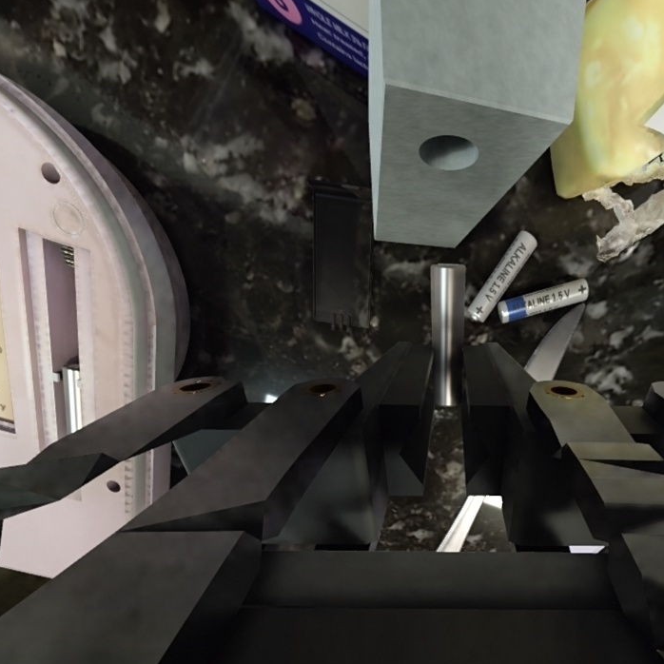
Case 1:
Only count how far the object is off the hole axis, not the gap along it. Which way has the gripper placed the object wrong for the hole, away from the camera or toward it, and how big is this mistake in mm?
Away from the camera, 7 mm.
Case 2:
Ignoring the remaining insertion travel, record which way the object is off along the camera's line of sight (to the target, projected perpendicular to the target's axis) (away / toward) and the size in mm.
Away, 7 mm
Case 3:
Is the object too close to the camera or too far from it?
Too far
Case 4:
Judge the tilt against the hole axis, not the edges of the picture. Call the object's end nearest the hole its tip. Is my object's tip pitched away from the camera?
No.
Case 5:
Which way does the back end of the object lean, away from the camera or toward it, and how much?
Away from the camera, 12.4 degrees.
